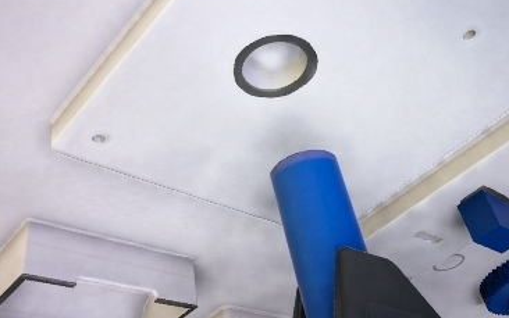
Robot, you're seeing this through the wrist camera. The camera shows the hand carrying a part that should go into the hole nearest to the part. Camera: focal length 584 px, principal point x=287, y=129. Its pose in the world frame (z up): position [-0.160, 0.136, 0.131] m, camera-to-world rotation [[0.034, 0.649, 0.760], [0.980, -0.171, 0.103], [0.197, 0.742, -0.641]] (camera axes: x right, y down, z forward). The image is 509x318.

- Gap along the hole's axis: 30 mm
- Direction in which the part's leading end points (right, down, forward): [-0.24, -0.83, 0.51]
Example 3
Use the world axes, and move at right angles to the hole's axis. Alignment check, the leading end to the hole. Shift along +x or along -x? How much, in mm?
-x, 4 mm
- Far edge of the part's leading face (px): x=306, y=181
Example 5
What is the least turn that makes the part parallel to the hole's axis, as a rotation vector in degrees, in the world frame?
[2, -9, 0]
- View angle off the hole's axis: 44°
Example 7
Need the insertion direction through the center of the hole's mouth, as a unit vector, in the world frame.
[0.00, 0.00, -1.00]
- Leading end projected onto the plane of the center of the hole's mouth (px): x=278, y=77
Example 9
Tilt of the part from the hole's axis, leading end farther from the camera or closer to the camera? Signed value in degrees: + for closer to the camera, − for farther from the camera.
9
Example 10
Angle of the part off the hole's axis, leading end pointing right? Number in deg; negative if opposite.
-1
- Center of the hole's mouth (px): x=275, y=67
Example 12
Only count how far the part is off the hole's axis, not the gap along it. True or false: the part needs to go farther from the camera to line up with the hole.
False
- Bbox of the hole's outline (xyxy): [242, 42, 307, 91]
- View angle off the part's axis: 63°
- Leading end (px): x=303, y=166
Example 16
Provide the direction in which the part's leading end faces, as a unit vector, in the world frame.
[-0.16, -0.04, -0.99]
